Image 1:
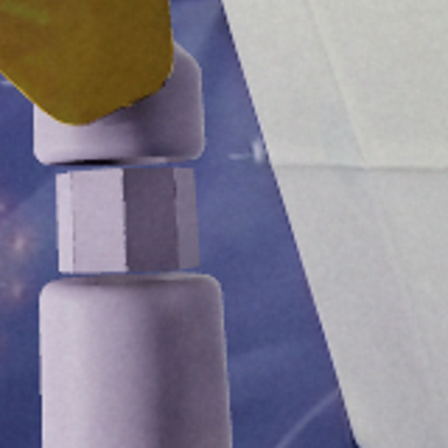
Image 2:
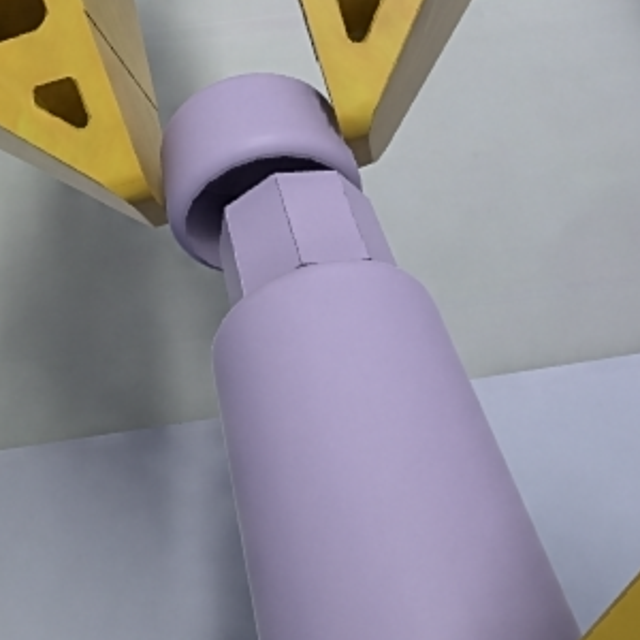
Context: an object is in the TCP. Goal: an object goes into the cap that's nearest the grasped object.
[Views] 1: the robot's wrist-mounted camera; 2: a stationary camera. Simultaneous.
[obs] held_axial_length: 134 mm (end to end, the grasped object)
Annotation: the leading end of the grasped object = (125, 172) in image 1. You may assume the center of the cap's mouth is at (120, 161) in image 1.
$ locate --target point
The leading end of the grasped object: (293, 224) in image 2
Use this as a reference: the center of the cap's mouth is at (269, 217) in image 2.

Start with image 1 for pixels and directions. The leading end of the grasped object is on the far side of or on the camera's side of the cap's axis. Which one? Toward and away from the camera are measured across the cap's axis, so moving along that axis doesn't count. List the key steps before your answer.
Image 1: leading end at (125, 172), cap at (120, 161)
Image 2: leading end at (293, 224), cap at (269, 217)
Let g be the gap along the axis, d the offset away from image 1's camera, and s the offset to the right in image 1
s ≈ 0.5 mm
In image 1 it looks 1.3 mm out along the axis: 1.0 g + 0.05 d = 1.3
In image 2 it looks 2.3 mm across the axis (right is positive): -1.0 d + 0.04 s = 2.3
Solving: g = 1.4 mm, d = -2.3 mm
So: camera's side

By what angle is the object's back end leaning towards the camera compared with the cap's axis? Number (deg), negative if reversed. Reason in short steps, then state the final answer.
If it were straight, the object would be seen about 88° from end-on
It's seen about 87° from end-on
Its back end leans 88 - 87 = 1° towards the camera, so its leading end points away from the camera
So: 1
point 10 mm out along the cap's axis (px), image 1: (123, 244)
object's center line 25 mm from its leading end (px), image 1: (134, 394)
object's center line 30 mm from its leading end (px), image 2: (384, 520)
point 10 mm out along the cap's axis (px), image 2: (289, 295)
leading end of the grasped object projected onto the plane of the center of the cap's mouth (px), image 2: (291, 214)
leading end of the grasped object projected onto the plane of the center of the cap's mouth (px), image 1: (124, 160)
